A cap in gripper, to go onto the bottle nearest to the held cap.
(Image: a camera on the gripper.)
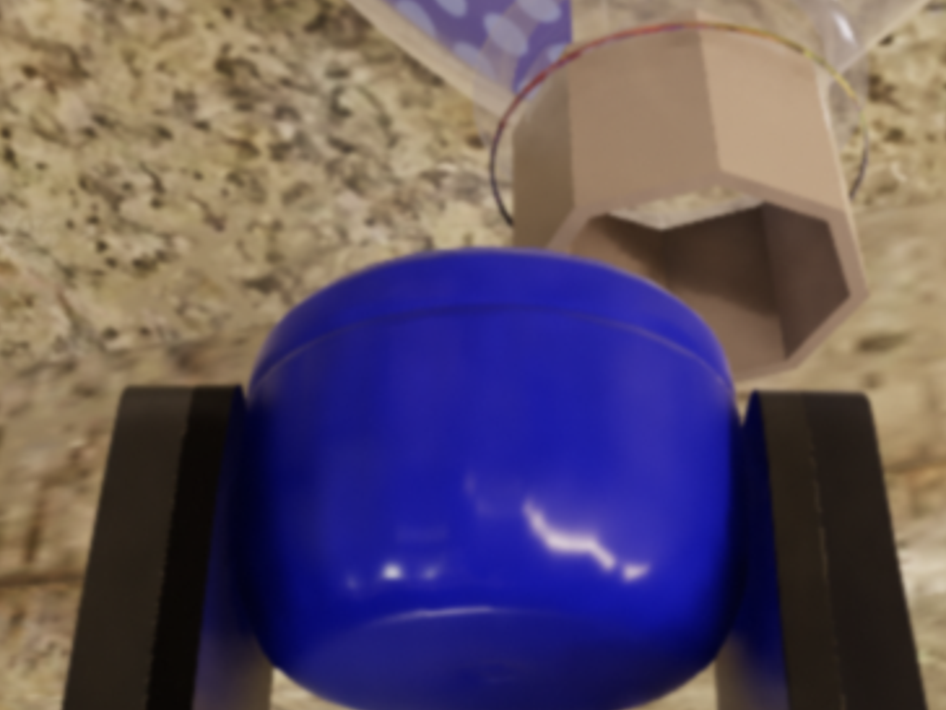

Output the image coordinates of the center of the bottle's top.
(695, 295)
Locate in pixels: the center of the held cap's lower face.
(490, 376)
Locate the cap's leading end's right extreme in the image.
(727, 362)
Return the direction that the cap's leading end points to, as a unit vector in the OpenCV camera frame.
[-0.01, -0.80, 0.60]
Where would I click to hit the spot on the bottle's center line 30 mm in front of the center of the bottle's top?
(732, 676)
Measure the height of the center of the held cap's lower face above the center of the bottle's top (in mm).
10.4
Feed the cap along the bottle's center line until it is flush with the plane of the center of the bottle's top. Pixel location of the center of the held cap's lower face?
(491, 254)
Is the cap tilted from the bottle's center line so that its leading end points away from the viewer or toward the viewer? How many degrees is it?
4.3° toward
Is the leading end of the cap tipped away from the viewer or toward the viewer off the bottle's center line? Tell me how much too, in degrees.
4.3° toward
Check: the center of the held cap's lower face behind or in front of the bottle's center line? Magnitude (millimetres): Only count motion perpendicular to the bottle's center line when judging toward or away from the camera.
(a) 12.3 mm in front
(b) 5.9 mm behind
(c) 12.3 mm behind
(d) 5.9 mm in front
d
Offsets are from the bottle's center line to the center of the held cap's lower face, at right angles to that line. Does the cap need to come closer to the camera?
No.
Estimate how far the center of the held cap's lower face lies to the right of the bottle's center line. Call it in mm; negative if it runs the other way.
-14.5
